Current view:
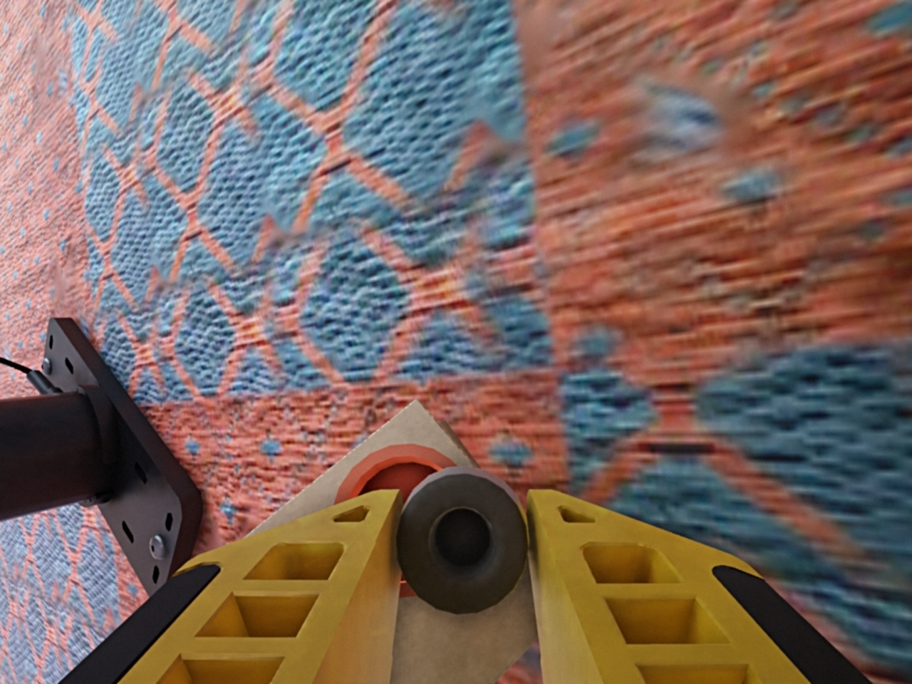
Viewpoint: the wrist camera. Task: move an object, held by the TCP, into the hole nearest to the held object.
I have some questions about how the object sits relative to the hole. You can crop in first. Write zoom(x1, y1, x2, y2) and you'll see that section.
zoom(260, 324, 620, 684)
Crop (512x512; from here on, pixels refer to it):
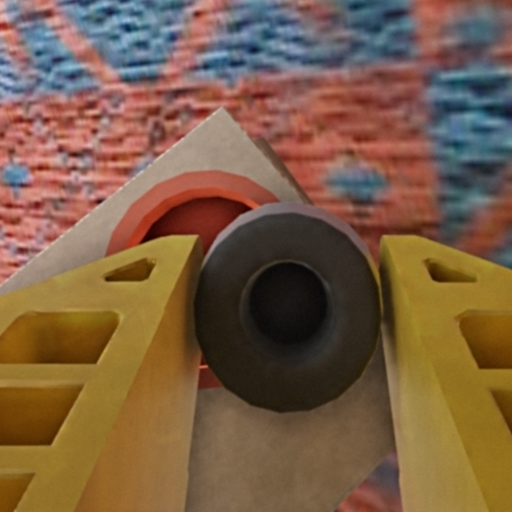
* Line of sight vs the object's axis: 8°
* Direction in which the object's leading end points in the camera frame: [0.03, 0.22, 0.97]
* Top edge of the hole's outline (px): (208, 186)
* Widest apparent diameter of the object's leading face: 192 px
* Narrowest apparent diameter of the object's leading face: 181 px

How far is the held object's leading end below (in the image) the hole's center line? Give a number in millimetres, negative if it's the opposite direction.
3.8
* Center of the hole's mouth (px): (204, 273)
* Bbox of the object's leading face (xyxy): [198, 202, 379, 394]
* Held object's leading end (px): (288, 295)

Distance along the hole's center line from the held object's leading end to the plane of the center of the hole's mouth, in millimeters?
Hard to tell when looking along the axis: roughly 5 to 19 mm. A side view would settle it.

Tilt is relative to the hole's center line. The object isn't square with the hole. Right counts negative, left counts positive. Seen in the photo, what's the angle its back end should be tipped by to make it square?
-2°

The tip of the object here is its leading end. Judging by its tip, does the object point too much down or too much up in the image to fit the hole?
up

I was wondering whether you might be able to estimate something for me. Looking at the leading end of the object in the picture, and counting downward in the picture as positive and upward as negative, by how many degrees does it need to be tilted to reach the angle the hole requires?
+10°
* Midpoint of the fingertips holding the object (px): (287, 264)
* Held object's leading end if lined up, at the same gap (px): (196, 266)
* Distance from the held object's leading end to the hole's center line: 13.6 mm
